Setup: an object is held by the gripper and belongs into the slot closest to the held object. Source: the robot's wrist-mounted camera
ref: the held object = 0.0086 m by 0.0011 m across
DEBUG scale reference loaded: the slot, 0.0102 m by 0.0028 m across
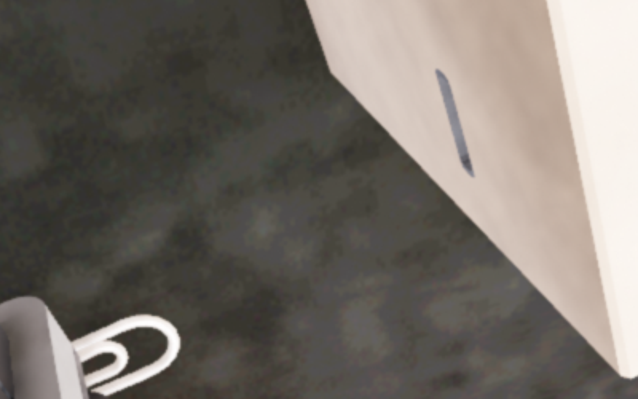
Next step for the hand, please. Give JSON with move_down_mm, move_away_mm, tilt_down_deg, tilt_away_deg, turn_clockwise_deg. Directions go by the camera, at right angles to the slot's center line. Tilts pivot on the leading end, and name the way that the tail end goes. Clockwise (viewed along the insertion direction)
{"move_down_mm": -6.1, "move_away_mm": 0.2, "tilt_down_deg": 2, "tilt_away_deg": -3, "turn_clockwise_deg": -9}
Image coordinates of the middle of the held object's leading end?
(176, 331)
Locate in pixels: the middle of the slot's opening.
(455, 124)
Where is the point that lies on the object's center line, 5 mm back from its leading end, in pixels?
(130, 351)
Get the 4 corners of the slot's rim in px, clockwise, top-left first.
(436, 72), (448, 83), (473, 174), (461, 162)
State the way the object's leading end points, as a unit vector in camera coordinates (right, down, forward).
[0.90, -0.40, -0.16]
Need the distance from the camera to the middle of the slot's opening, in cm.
10.3 cm
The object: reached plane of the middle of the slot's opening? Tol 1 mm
no
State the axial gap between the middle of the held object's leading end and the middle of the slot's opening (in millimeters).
32.1 mm
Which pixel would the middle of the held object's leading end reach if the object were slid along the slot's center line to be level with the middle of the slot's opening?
(483, 182)
